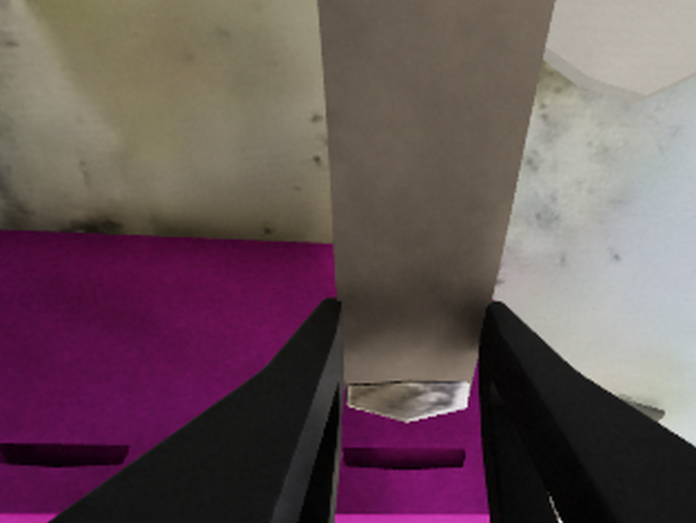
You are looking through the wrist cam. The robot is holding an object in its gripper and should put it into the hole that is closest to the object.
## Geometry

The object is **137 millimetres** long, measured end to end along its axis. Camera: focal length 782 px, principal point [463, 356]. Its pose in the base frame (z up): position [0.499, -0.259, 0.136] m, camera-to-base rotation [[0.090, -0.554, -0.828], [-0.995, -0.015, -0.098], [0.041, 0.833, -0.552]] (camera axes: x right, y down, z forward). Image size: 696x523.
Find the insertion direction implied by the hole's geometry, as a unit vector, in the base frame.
[-1.00, 0.02, 0.00]
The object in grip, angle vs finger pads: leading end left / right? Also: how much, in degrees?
0°
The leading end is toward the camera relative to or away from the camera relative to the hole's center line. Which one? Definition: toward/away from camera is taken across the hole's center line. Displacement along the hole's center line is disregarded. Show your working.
Leading end at [406, 417], hole at [404, 459]
Gap along the axis ≈ 14.0 mm
Pushed straight in, it lands at [403, 448]
Its miss has a component of 10.6 px away from the camera
Scale that way ≈ 4.02 px/mm
Offset = 10.6 / 4.02 = 2.6 mm
Final answer: away
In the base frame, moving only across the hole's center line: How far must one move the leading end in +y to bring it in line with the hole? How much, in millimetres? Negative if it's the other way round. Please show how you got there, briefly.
Move right ≈ 0.5 mm, along [-0.02, -0.99, 0.10]
Move away from the camera ≈ -2.6 mm, along [0.00, -0.10, -0.99]
y: 0.5 × -0.99 + -2.6 × -0.1 = -0.2 mm
Final answer: -0.2
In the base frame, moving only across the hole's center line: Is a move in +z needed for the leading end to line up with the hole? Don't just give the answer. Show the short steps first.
Move right ≈ 0.5 mm, along [-0.02, -0.99, 0.10]
Move away from the camera ≈ -2.6 mm, along [0.00, -0.10, -0.99]
z: 0.5 × 0.1 + -2.6 × -0.99 = 2.6 mm
Final answer: yes
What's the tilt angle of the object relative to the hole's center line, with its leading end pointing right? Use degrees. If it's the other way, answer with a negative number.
+1
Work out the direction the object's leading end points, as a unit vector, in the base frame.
[-1.00, 0.00, -0.05]
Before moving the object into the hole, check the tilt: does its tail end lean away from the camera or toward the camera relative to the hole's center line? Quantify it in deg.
toward, 3°
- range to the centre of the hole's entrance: 17.6 cm
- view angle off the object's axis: 26°
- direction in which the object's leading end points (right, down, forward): [-0.09, 0.51, 0.86]
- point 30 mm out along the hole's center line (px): [412, 389]
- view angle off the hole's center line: 26°
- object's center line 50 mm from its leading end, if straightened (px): [423, 262]
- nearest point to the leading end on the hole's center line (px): [407, 429]
